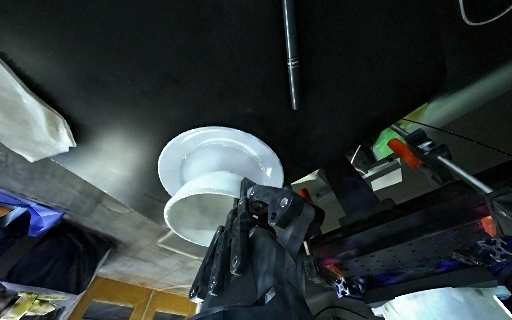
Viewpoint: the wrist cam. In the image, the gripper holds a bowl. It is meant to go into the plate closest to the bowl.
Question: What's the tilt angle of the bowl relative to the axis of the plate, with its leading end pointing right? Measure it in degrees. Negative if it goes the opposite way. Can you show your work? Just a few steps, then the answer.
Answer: Leading end at (226, 187)
50 mm back along its center line: (220, 216)
If it were straight, that would be at (222, 216)
The difference has a component of 1.4 px left
At about 0.77 px/mm, that's 1.4 / 0.77 = 1.8 mm
Its rear end leans asin(1.8 / 50) = 2° that way, so its leading end points right
Answer: 2

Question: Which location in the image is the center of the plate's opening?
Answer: (223, 183)

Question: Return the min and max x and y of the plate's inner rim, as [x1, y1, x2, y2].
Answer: [161, 132, 280, 216]

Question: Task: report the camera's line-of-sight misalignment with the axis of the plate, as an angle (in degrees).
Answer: 46

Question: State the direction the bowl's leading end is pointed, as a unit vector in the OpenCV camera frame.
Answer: [0.02, -0.62, 0.79]

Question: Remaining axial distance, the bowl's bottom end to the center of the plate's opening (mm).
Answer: 5.9 mm

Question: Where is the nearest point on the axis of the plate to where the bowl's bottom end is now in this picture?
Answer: (222, 185)

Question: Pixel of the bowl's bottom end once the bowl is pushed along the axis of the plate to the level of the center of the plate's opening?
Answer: (227, 184)
